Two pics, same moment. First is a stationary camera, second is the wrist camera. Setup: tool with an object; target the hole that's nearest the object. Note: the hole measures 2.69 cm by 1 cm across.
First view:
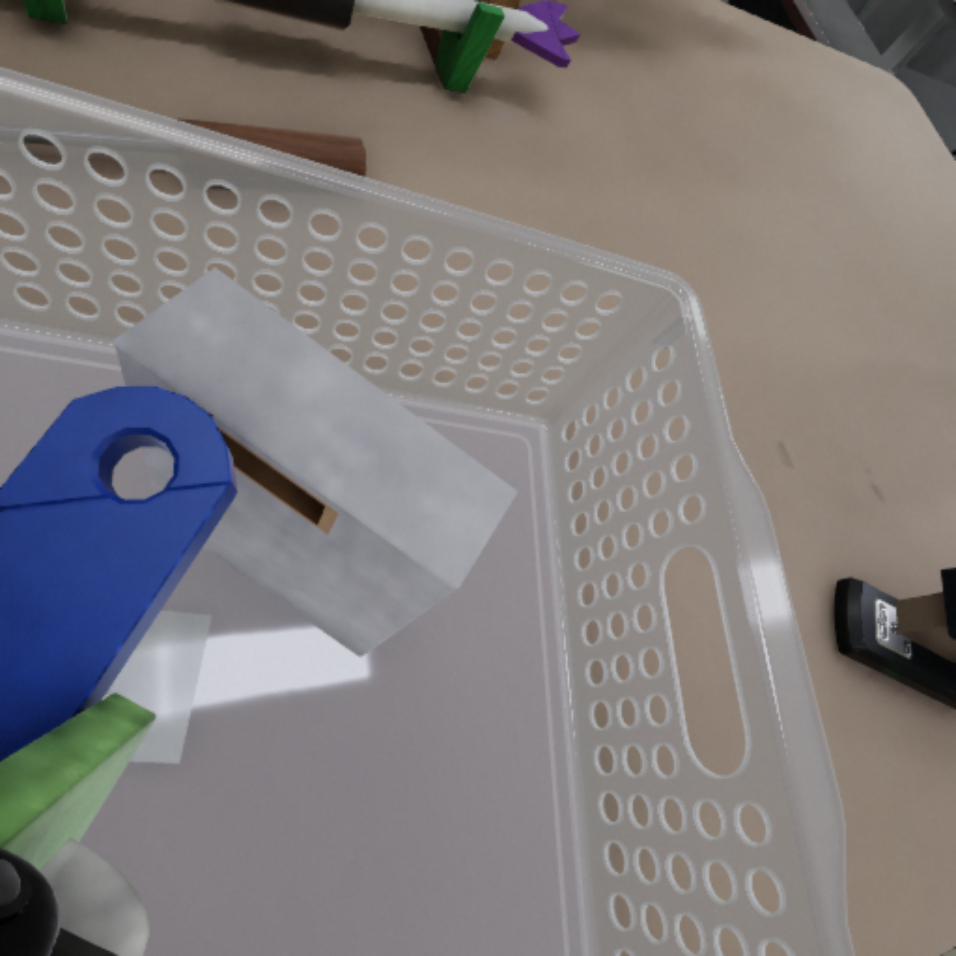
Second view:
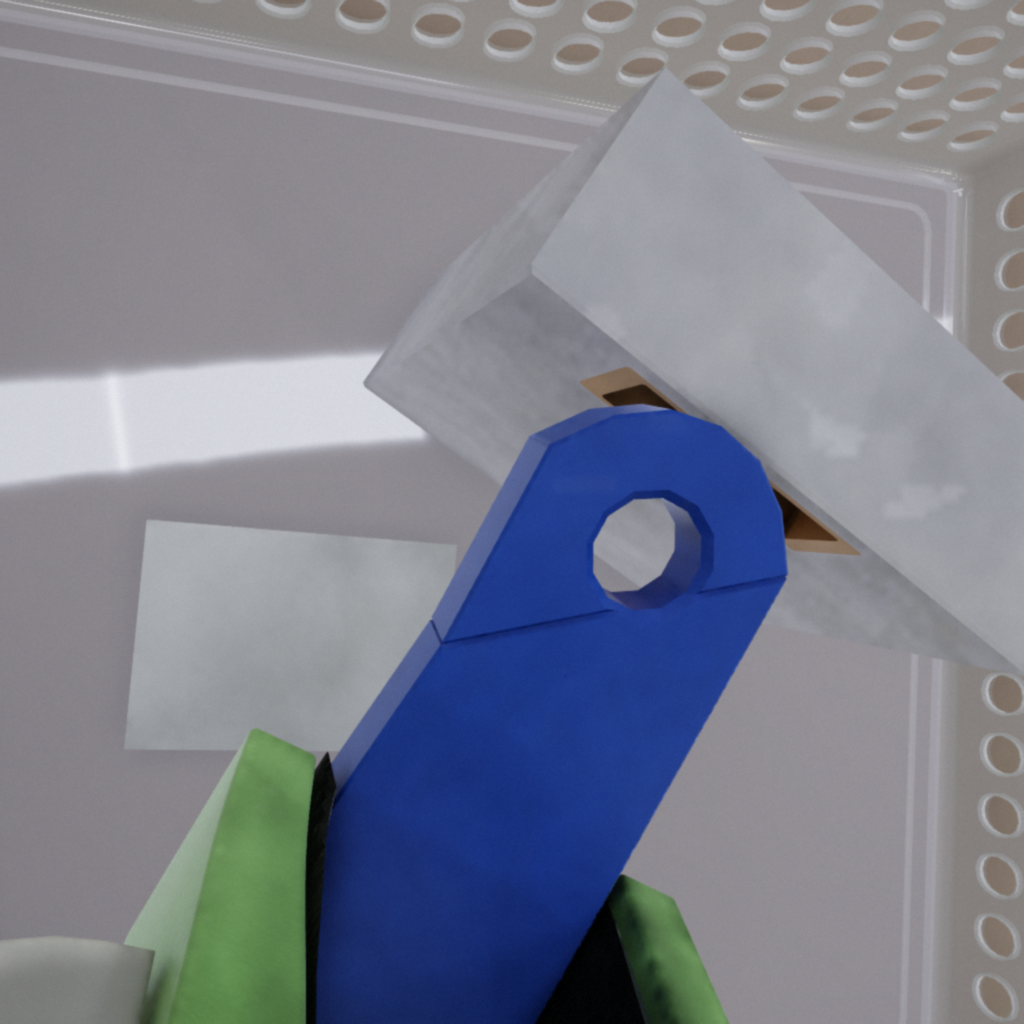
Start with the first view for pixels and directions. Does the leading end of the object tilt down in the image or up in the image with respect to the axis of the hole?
Up

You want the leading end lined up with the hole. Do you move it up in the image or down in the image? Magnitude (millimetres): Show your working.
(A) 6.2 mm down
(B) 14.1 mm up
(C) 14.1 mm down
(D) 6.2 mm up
Leading end at [194, 406], hole at [258, 471]
Gap along the axis ≈ 3.4 mm
Pushed straight in, it lands at [210, 392]
Its miss has a component of 90.6 px up in the image
Scale that way ≈ 6.41 px/mm
Offset = 90.6 / 6.41 = 14.1 mm
=> C

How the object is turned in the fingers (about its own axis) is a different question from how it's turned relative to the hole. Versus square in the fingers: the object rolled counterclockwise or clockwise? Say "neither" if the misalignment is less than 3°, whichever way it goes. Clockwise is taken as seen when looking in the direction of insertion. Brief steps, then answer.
Across its leading end, its midline runs from [161, 387] to [226, 425]
Square in the fingers, that would run from [160, 387] to [226, 425]
So it's rolled about 1° counterclockwise
=> neither

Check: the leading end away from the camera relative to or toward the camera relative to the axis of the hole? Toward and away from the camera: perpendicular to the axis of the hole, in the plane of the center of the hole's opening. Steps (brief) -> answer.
The first view: leading end at [194, 406], hole at [258, 471]
The second view: leading end at [708, 425], hole at [718, 467]
Let g be the gap along the axis, d the offset away from the first view's camera, and s the offset downward in the first view
s ≈ -14.1 mm
In the first view it looks -1.1 mm out along the axis: 0.94 g + 0.34 d + 0.02 s = -1.1
In the second view it looks -2.6 mm across the axis (right is positive): -0.68 d + 0.73 s = -2.6
Solving: g = 3.2 mm, d = -11.3 mm
=> Toward

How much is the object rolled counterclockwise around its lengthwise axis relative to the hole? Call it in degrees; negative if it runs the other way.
1

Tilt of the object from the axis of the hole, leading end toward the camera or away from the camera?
Toward
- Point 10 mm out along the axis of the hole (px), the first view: [218, 512]
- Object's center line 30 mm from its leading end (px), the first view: [53, 582]
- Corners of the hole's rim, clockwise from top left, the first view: [194, 411], [325, 506], [317, 525], [196, 438]
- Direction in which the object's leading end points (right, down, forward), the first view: [0.46, -0.82, 0.34]
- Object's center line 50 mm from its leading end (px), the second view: [409, 920]
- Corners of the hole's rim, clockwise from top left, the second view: [600, 395], [643, 383], [839, 541], [781, 538]
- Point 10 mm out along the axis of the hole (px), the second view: [669, 548]
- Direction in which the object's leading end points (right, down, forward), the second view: [0.51, -0.86, -0.05]
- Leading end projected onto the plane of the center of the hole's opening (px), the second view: [727, 393]

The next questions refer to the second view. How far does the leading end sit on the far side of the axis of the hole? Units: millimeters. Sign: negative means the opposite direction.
-17.9

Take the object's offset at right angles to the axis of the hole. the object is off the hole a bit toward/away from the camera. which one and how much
toward, 17.9 mm
